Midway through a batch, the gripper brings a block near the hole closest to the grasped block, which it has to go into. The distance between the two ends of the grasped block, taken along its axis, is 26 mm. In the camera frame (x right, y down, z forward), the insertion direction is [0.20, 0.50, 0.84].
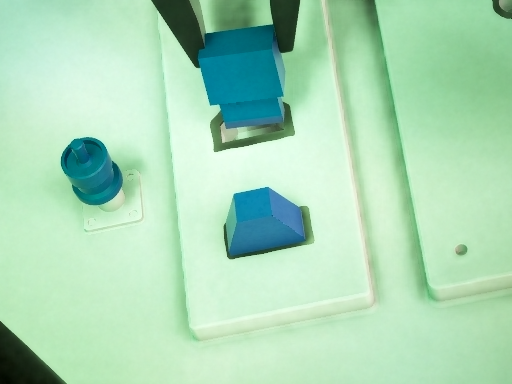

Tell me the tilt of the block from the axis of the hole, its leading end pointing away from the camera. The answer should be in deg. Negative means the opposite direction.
-20
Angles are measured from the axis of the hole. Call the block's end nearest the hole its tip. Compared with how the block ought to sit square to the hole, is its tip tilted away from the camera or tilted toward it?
Toward it
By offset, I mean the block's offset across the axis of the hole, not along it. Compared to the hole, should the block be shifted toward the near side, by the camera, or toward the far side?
Toward the far side, 0.7 mm.
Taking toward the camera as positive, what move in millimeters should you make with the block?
-0.7 mm
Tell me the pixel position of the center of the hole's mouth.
(251, 122)
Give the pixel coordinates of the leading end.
(255, 117)
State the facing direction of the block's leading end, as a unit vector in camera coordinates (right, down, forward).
[0.20, 0.77, 0.61]
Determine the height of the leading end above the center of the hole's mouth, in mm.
2.4 mm
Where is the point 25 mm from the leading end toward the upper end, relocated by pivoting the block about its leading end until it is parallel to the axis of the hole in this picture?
(236, 68)
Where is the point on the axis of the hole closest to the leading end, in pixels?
(249, 117)
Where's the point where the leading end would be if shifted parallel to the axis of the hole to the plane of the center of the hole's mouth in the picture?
(257, 121)
